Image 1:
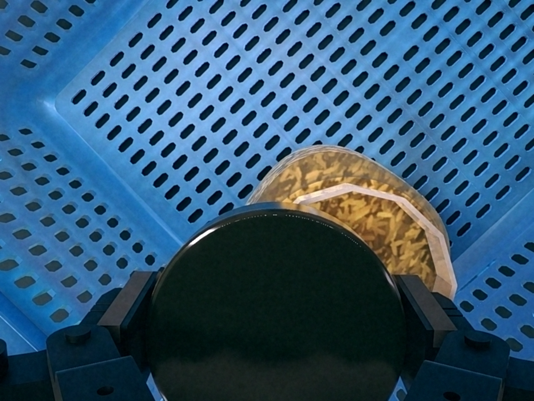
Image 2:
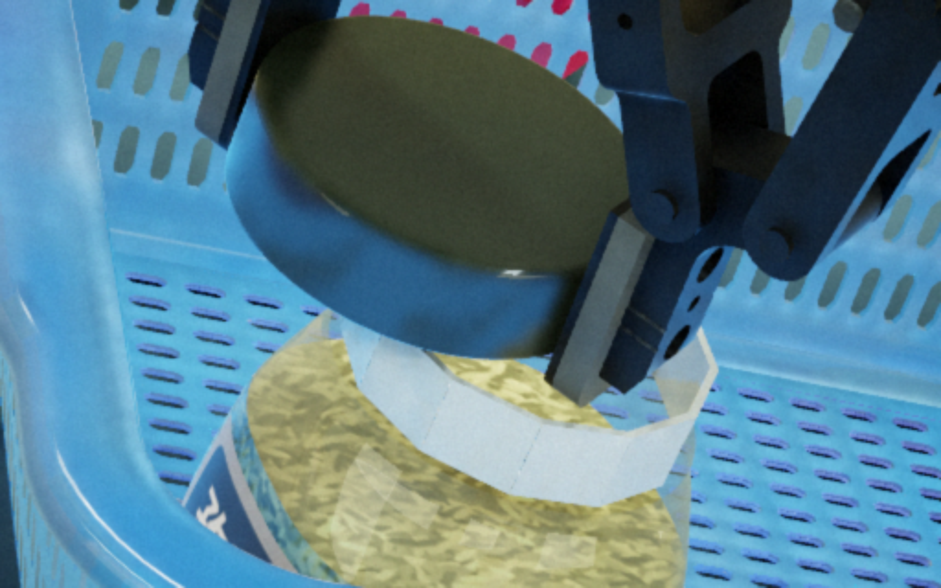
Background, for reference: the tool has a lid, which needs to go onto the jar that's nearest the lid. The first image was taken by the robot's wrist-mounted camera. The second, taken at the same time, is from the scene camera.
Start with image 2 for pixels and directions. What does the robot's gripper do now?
Shift the lid 23.3 mm right and 1.3 mm towards the camera. Then slide it straight on.
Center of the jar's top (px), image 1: [354, 288]
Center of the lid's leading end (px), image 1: [275, 317]
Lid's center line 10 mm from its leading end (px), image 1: [275, 329]
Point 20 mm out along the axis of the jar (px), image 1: [366, 309]
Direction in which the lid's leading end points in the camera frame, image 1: [0.01, -0.11, 0.99]
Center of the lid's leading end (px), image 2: [420, 227]
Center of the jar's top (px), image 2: [546, 314]
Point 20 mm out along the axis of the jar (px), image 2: [592, 213]
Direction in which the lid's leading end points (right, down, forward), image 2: [-0.34, 0.76, 0.55]
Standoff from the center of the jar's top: 4.3 mm
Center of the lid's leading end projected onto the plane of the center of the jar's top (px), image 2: [411, 248]
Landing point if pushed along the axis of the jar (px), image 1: [275, 312]
